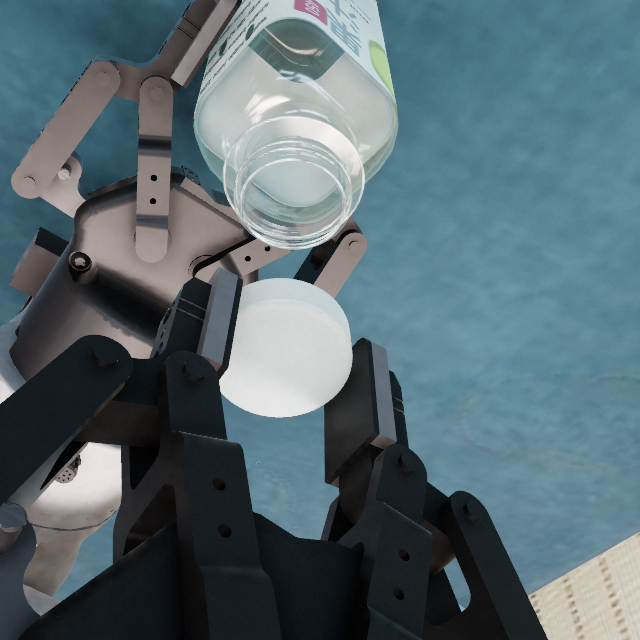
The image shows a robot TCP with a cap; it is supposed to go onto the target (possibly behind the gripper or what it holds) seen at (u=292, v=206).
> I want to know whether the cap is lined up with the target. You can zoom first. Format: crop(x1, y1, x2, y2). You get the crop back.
crop(140, 80, 500, 440)
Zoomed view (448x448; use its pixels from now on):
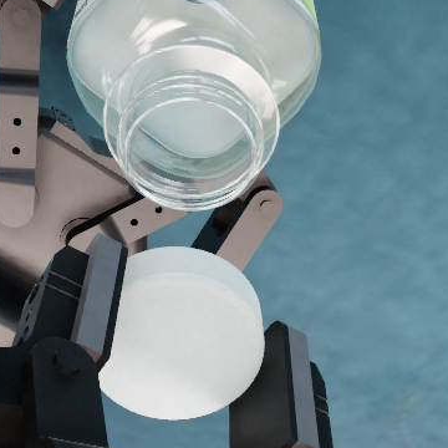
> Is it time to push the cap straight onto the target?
No. Tilt the cap's rear end 2° left and 10° farther from the camera, pivoting on its leading end. Shift the cap 1.9 mm right and 20.0 mm closer to the camera. Then guide it straight on.
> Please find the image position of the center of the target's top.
(190, 157)
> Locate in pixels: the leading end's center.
(174, 322)
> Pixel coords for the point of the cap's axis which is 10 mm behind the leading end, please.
(174, 348)
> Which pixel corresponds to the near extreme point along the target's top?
(193, 97)
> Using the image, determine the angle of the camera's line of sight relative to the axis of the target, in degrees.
33°
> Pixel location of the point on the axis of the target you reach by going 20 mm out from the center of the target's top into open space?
(188, 207)
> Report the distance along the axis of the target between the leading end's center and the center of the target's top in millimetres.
35.9 mm
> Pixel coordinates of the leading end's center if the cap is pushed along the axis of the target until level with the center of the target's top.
(179, 224)
